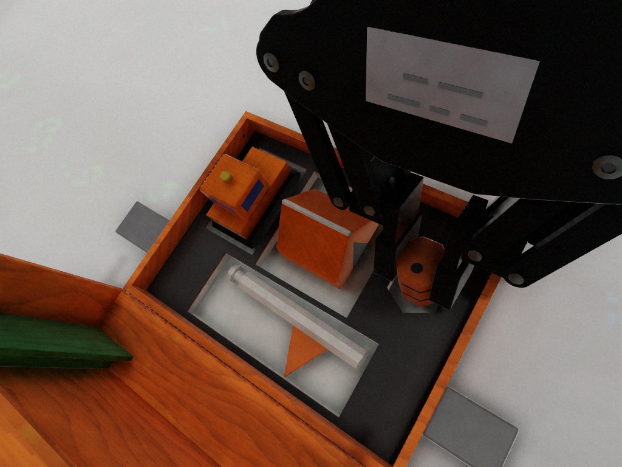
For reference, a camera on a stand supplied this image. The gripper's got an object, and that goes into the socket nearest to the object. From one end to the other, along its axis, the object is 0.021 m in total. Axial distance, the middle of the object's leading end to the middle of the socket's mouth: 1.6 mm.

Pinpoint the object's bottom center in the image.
[422, 284]
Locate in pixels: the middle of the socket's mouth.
[417, 286]
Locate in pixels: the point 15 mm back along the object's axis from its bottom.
[421, 267]
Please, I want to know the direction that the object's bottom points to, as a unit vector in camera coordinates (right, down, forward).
[0.24, 0.46, 0.86]
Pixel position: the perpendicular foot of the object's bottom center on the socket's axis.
[417, 285]
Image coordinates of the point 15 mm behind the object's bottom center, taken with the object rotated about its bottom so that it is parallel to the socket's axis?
[422, 273]
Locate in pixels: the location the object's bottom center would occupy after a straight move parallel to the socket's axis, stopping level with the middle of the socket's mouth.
[422, 285]
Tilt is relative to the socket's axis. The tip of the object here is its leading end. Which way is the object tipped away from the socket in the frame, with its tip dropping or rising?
dropping
